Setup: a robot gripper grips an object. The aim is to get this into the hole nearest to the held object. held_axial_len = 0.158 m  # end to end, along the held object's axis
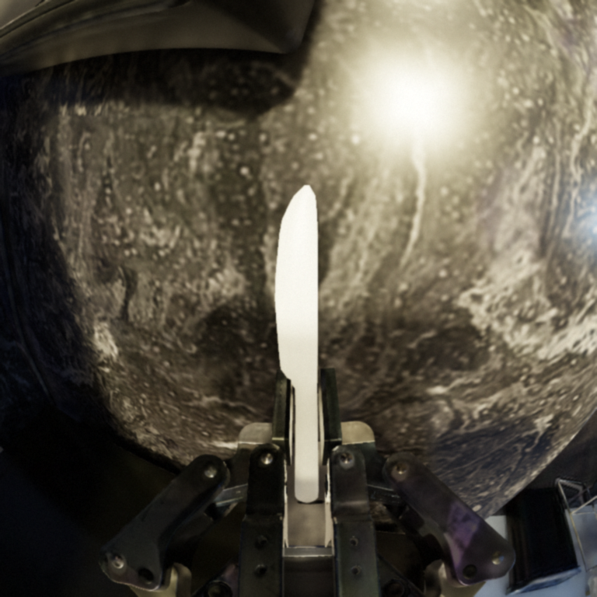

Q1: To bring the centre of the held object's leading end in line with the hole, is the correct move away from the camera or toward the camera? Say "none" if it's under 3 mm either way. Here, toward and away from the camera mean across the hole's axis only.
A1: none
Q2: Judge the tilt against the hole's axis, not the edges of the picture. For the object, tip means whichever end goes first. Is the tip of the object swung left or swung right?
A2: It's swung left.
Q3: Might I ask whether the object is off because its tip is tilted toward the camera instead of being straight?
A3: Yes
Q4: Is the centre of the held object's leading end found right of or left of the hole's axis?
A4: Left
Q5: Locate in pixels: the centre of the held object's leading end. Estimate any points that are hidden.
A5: [306, 501]
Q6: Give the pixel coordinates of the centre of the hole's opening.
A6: [310, 502]
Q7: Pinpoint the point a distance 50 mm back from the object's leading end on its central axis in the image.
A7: [304, 439]
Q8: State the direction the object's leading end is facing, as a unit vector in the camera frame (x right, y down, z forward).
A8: [0.04, 0.96, 0.26]
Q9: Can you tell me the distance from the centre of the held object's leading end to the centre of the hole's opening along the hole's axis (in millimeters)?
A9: 0.8 mm
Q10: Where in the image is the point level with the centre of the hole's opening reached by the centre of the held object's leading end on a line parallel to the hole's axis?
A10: [306, 502]
